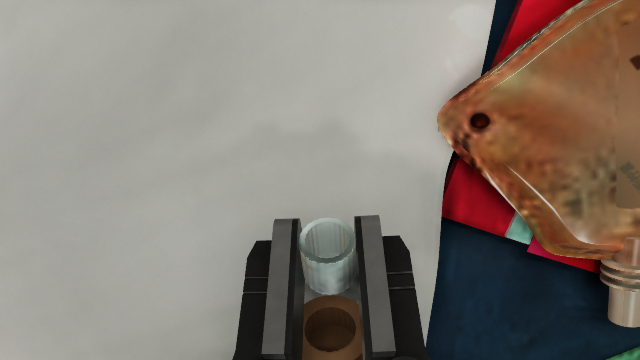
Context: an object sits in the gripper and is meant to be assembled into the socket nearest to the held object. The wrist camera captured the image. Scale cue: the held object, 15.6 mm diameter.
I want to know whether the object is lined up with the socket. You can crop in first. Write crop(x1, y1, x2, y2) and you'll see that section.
crop(220, 170, 410, 360)
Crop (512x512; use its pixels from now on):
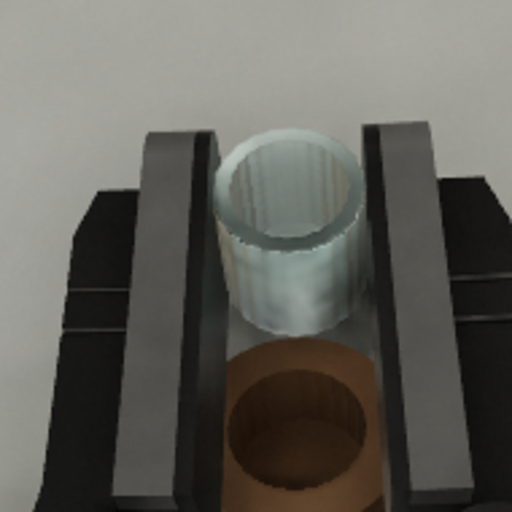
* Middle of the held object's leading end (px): (296, 276)
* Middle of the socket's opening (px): (296, 426)
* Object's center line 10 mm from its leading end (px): (292, 224)
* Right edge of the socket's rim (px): (365, 419)
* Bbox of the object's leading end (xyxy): [225, 216, 368, 340]
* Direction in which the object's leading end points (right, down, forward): [0.07, 0.69, 0.72]
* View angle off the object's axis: 32°
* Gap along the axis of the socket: 21.0 mm
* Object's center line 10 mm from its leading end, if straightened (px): (290, 211)
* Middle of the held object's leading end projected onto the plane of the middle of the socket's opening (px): (308, 394)
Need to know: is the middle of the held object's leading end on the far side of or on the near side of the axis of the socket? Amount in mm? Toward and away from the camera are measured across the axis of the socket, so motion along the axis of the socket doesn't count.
Far side, 4.3 mm
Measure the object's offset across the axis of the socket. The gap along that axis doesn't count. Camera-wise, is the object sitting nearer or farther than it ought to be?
farther
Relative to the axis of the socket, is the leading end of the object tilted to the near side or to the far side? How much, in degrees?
Far side, 10°
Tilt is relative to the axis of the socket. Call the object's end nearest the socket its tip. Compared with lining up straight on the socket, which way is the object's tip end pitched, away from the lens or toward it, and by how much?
Away from the lens, 10°
